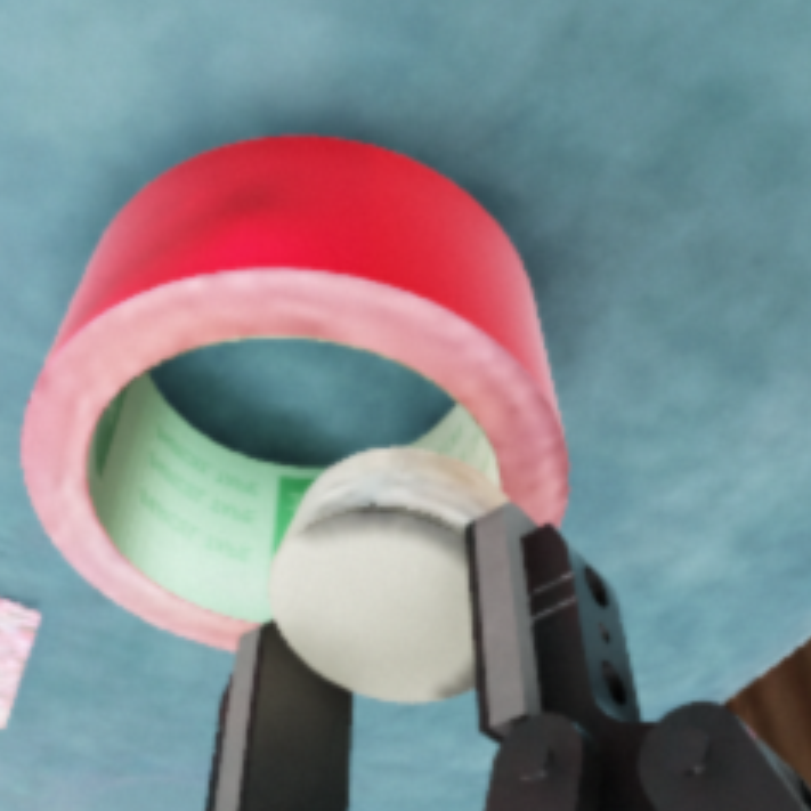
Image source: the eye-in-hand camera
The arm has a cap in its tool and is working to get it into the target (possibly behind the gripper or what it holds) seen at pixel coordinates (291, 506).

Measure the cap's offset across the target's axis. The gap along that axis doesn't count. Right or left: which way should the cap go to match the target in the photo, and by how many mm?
Left, 21.2 mm
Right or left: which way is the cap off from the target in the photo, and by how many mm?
Right, 21.2 mm
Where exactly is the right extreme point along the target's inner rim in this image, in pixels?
[502, 511]
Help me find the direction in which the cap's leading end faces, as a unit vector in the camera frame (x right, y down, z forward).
[0.17, -0.37, 0.91]
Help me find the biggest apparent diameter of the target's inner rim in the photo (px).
420
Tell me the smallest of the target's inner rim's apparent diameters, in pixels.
289
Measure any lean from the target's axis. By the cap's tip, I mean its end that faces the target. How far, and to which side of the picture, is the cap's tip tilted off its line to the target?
12° to the right
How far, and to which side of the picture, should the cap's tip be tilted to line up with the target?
12° to the left
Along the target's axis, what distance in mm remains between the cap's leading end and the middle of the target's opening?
10.1 mm
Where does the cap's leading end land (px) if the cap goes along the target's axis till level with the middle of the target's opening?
[409, 504]
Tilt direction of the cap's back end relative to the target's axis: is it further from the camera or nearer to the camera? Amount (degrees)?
13° nearer
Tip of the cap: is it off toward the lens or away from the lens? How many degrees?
Away from the lens, 13°
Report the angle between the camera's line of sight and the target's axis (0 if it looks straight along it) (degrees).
47
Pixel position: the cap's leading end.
[411, 547]
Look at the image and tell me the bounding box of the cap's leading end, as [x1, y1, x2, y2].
[296, 444, 529, 637]
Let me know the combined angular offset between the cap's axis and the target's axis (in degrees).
17
